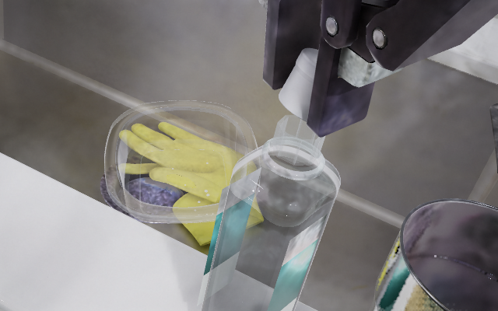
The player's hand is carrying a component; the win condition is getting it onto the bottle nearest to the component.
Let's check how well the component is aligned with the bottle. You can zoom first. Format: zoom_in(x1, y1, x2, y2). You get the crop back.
zoom_in(250, 60, 370, 180)
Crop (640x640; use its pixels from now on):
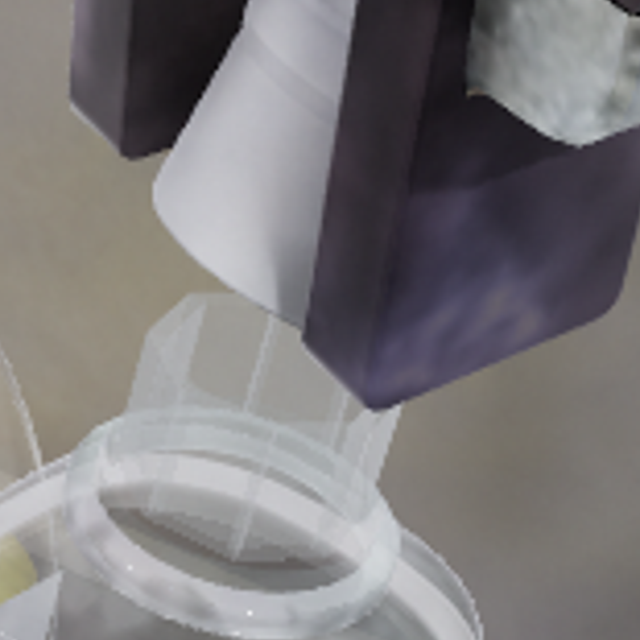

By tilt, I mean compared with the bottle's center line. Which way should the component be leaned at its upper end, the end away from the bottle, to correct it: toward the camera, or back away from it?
Toward the camera

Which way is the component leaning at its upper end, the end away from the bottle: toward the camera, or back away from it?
Back away from it

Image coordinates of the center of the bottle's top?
(277, 361)

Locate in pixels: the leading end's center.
(304, 266)

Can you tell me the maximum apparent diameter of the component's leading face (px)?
344 px

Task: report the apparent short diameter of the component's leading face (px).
114 px

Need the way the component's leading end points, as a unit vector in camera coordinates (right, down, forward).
[-0.42, 0.80, 0.43]

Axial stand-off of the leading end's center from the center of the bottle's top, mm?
8.0 mm

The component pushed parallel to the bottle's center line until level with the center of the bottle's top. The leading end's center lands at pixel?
(275, 363)

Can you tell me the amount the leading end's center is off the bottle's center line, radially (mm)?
0.4 mm
